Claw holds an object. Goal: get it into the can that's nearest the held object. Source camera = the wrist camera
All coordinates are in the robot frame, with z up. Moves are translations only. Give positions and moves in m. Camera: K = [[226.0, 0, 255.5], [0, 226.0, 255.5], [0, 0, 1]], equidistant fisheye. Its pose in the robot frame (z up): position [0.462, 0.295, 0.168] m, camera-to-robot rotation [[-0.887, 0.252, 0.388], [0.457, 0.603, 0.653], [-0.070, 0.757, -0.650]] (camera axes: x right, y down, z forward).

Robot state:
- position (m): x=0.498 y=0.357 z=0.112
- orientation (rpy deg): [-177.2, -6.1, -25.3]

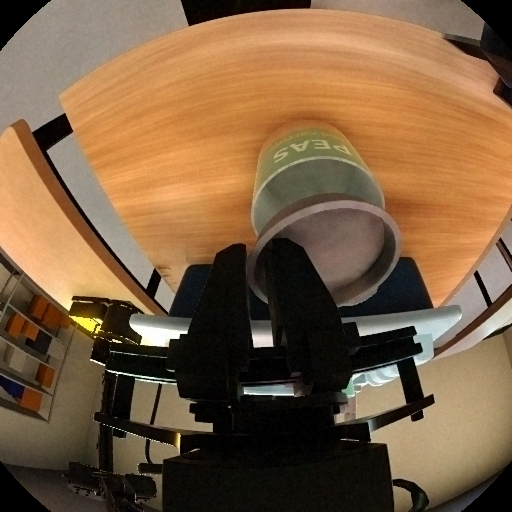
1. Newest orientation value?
[-177.2, -6.1, -25.3]
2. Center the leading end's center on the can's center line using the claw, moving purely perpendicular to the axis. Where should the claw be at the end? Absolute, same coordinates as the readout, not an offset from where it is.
x=0.496 y=0.351 z=0.112
